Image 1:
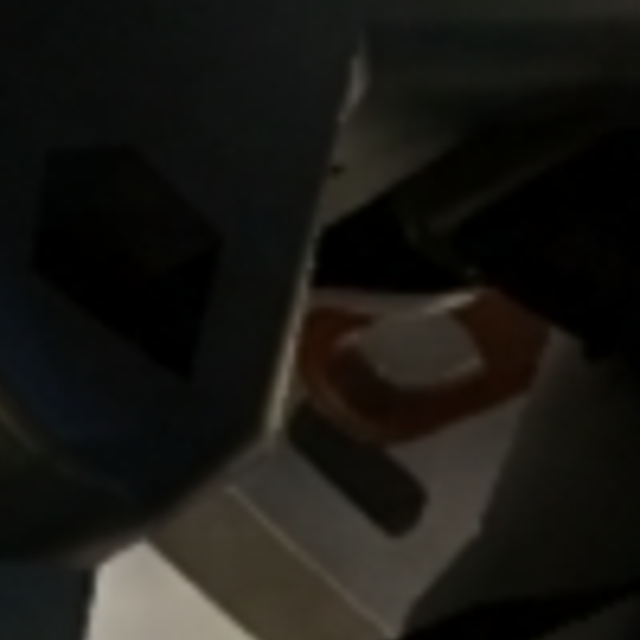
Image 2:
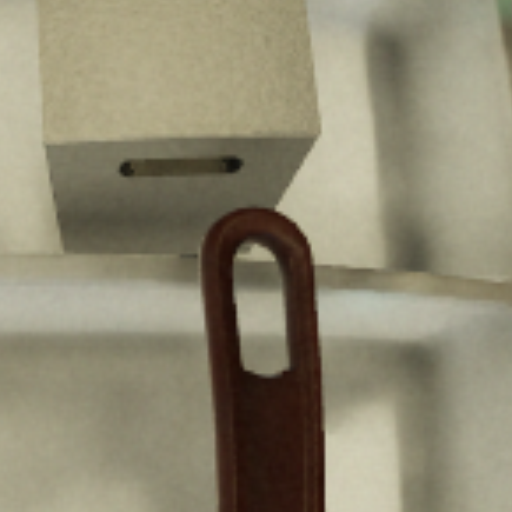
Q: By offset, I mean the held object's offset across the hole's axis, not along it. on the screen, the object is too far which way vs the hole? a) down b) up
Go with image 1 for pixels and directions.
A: b
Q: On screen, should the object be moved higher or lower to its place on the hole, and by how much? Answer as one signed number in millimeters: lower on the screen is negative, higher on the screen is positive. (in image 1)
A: -10 mm
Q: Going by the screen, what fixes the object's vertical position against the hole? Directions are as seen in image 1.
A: Bring it lower
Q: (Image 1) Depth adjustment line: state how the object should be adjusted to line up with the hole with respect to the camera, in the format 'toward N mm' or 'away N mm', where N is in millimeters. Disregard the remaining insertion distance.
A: away 5 mm
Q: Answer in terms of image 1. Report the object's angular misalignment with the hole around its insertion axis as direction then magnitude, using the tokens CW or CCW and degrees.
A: CW 8
